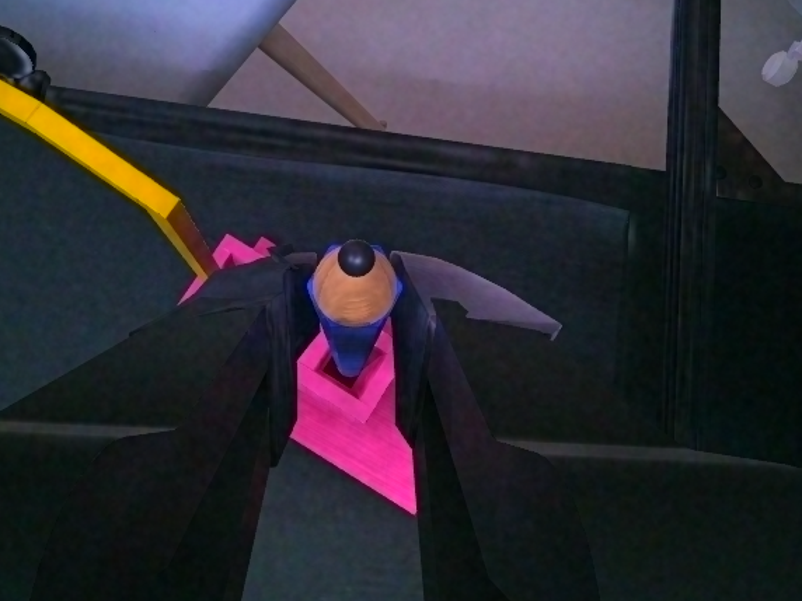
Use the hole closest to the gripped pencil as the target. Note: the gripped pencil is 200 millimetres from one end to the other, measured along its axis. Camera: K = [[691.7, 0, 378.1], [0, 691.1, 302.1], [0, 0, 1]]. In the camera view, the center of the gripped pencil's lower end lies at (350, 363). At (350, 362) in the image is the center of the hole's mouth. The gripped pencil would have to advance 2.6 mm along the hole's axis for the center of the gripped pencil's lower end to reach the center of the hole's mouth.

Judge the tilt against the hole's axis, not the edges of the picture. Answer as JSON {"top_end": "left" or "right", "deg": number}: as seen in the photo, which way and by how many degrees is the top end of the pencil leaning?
{"top_end": "left", "deg": 3.5}

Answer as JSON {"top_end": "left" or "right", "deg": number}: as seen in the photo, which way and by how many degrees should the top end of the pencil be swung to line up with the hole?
{"top_end": "right", "deg": 3.5}

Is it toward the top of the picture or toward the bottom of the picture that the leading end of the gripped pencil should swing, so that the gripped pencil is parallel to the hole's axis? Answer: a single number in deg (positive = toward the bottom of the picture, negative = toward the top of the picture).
1.3

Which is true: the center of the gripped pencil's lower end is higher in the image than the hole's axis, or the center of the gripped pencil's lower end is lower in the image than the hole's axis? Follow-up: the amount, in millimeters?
0.5 mm lower

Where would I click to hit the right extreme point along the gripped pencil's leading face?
(364, 363)

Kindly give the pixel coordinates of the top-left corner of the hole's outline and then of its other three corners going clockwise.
(342, 326), (386, 354), (358, 398), (314, 370)

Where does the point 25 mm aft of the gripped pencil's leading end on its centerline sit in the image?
(350, 359)

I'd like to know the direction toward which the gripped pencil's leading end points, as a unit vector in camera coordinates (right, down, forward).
[-0.04, 0.14, 0.99]

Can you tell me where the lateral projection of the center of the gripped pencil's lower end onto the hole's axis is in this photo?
(351, 361)

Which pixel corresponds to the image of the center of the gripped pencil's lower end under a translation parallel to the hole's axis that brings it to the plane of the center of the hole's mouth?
(350, 363)
